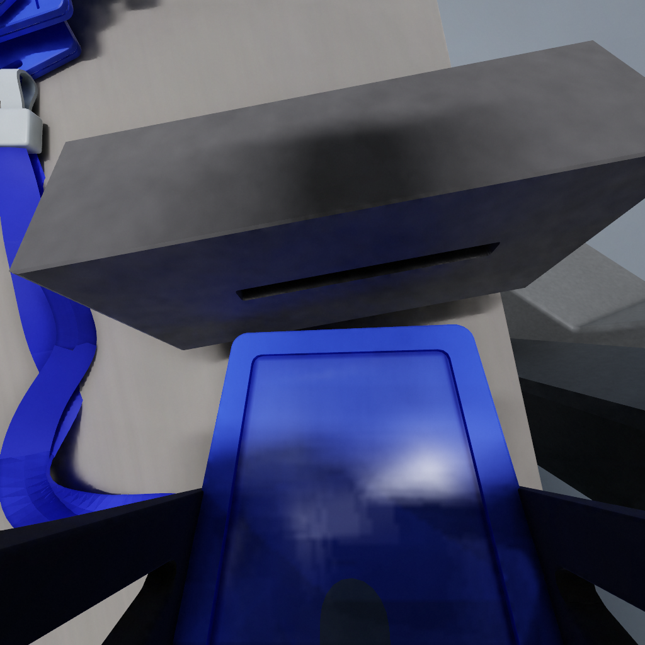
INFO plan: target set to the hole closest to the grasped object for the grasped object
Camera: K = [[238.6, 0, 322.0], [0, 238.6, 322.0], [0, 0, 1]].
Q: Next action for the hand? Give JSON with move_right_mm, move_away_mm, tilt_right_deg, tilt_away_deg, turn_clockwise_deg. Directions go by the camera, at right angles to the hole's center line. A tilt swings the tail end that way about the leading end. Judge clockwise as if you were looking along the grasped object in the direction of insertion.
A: {"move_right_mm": 9.7, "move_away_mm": -11.4, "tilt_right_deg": 9, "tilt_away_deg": 7, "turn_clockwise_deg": 2}
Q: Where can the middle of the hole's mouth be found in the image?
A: (366,272)
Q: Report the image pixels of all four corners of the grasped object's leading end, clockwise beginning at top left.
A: (237,332), (465,322), (459,329), (243,338)
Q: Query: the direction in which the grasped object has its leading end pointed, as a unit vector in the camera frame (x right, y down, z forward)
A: [0.02, -0.88, 0.47]
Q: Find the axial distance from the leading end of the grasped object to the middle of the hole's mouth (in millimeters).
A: 10.6
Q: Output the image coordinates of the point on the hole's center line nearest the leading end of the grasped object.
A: (376,307)
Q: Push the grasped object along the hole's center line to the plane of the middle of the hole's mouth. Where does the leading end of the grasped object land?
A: (338,300)
